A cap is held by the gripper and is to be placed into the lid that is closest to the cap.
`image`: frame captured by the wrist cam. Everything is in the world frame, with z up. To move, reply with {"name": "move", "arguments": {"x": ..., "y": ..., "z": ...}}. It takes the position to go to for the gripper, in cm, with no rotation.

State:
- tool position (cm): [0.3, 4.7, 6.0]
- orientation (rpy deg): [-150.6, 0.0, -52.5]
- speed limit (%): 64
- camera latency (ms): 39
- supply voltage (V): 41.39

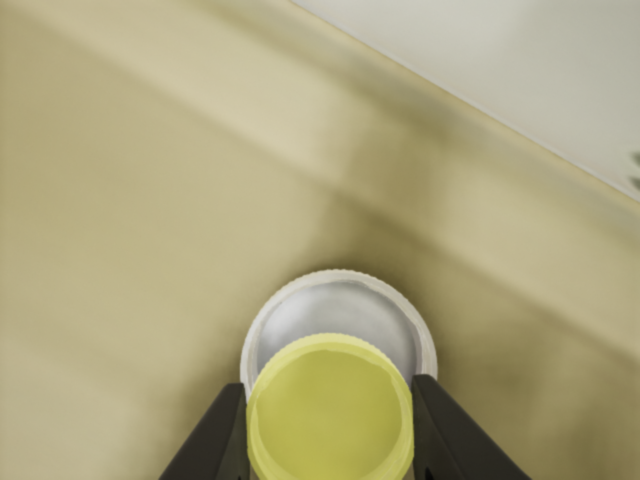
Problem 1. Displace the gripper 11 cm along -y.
{"name": "move", "arguments": {"x": 0.3, "y": -6.3, "z": 6.0}}
